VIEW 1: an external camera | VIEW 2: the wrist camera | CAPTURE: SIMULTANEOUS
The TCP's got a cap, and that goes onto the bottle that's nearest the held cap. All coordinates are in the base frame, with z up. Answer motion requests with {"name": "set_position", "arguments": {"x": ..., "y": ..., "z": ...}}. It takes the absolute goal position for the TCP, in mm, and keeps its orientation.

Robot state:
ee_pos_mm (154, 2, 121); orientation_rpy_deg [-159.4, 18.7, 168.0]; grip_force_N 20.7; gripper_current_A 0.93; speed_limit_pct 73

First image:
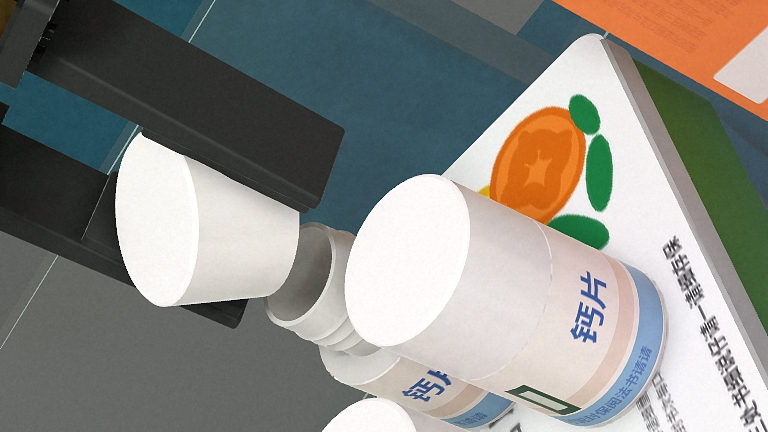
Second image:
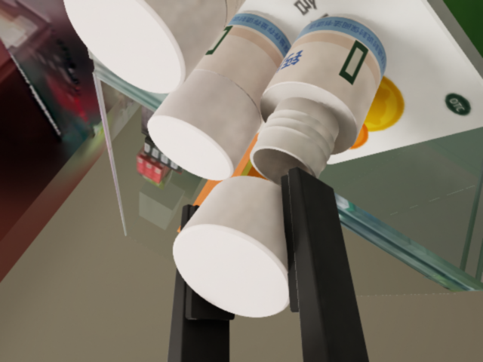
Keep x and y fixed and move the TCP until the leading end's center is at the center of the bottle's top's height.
{"name": "set_position", "arguments": {"x": 154, "y": 2, "z": 103}}
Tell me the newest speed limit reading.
73%
